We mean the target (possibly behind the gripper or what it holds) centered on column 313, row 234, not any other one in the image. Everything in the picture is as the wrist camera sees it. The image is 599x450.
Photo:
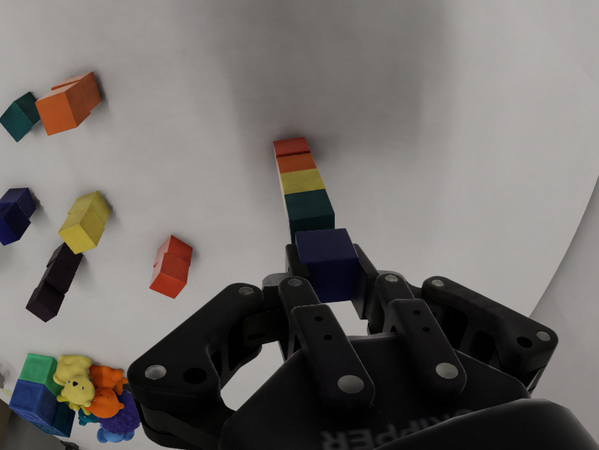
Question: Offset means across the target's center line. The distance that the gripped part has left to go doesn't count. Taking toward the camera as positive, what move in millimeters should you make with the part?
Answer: -5 mm
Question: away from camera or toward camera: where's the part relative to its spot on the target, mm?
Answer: toward camera, 5 mm
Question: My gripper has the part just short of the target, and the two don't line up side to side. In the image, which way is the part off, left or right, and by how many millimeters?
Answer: Right, 1 mm
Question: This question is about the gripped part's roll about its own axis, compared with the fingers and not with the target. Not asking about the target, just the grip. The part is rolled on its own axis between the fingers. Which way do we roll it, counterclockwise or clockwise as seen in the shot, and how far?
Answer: Clockwise, 5.0°
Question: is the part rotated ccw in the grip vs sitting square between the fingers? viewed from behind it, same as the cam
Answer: yes
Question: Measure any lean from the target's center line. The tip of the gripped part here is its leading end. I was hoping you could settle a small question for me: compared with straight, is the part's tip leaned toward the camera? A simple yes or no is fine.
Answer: No
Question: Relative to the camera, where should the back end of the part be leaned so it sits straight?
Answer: Away from the camera
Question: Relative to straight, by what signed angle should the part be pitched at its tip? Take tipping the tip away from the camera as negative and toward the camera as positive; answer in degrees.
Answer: +7.6°
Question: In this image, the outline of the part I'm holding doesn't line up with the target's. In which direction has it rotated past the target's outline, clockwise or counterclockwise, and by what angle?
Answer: Clockwise, 4.1°.
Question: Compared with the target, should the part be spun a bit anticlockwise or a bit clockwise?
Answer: anticlockwise
